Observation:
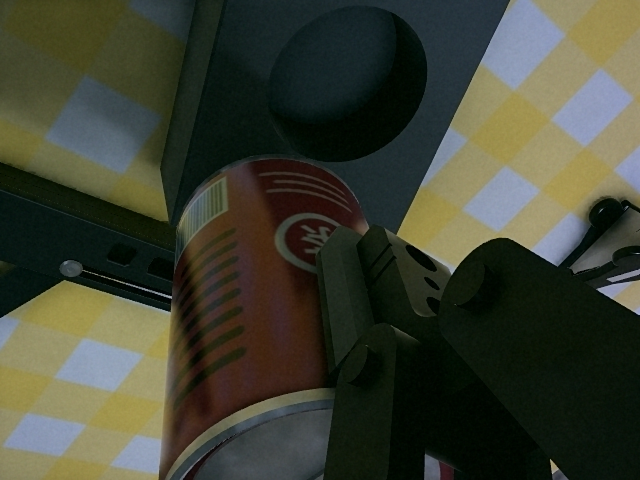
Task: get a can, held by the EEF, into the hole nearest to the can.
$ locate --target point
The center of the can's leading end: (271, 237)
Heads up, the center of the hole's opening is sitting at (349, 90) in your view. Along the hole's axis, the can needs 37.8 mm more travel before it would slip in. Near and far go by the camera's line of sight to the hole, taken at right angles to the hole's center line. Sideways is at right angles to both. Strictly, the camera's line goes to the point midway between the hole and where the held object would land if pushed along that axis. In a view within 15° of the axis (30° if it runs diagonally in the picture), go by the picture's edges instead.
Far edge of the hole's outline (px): (374, 152)
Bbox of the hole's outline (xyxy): [266, 5, 427, 162]
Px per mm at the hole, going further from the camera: 2.8
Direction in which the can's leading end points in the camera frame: [-0.15, -0.52, 0.84]
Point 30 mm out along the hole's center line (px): (383, 139)
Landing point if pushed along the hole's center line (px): (245, 163)
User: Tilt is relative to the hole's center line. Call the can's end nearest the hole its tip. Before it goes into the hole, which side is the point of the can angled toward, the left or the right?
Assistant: It's angled toward the right.
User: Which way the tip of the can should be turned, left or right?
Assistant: It should be turned to the left.
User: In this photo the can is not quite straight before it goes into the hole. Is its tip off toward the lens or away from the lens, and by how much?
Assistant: Away from the lens, 10°
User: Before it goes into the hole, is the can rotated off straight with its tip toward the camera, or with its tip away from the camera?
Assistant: It's rotated with its tip away from the camera.
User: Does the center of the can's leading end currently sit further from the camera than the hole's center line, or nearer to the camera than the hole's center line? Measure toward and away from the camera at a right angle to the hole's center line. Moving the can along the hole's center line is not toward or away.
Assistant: Further
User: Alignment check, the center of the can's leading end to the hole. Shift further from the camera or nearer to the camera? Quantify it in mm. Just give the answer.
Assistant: 6.2 mm nearer
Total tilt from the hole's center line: 11 deg
